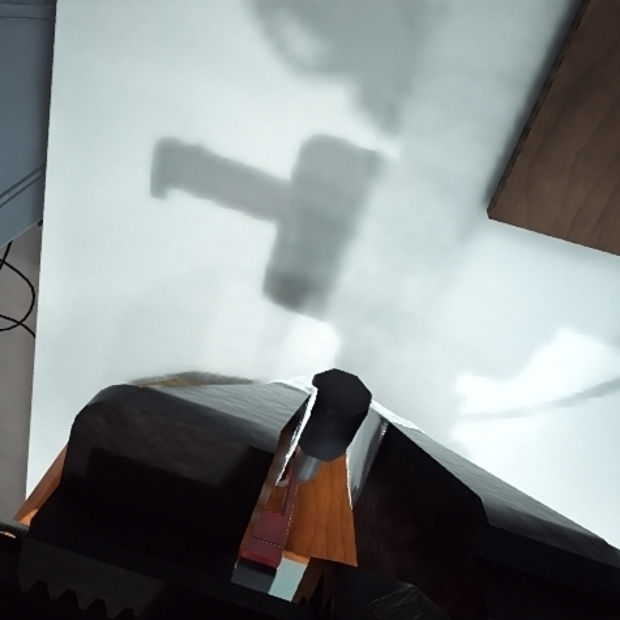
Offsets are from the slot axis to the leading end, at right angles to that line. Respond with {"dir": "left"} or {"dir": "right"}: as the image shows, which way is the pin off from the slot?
{"dir": "right"}

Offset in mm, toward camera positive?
2 mm

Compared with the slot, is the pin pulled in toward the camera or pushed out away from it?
Pulled in

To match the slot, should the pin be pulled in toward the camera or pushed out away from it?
Pushed out

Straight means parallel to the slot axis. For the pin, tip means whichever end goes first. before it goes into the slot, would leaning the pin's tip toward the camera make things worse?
no

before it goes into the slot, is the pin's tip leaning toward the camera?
no

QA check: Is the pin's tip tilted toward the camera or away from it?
The tip is tilted 4.3° away from the camera.
